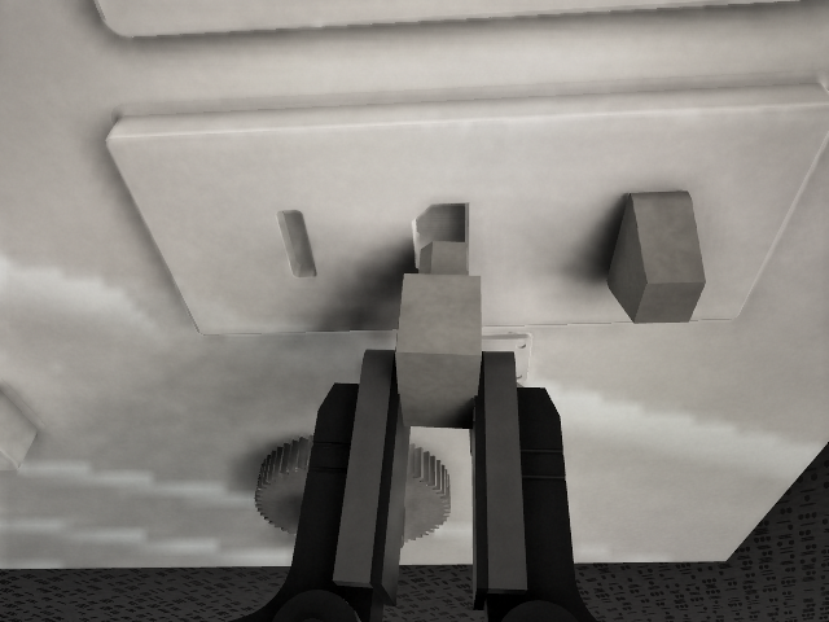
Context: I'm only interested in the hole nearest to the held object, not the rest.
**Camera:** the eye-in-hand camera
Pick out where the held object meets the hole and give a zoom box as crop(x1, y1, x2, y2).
crop(330, 160, 590, 420)
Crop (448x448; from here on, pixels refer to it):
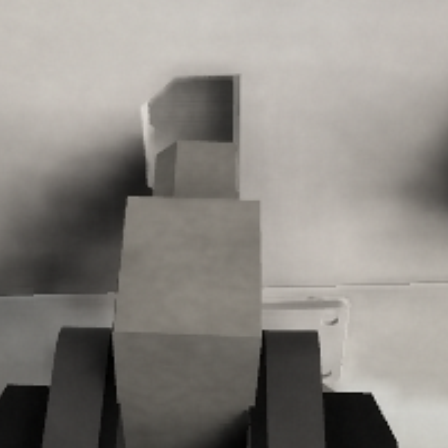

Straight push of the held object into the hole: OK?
No. Tilt the held object's back end 3.2 degrees to the right, pivoting on its leading end. Move the held object 2 mm toward the viewer. Then slide it straight in.

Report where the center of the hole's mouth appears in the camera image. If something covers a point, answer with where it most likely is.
(191, 146)

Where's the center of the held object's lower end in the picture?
(195, 198)

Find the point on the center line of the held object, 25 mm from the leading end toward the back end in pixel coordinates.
(186, 395)

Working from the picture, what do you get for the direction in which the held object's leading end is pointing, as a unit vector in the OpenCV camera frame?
[0.06, -0.76, 0.65]

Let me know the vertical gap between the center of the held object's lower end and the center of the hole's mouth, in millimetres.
6 mm

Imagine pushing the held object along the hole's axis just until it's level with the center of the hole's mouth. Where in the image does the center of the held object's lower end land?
(194, 161)

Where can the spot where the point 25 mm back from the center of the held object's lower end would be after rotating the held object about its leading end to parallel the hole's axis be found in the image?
(201, 390)

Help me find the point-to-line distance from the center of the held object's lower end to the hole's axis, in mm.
2 mm
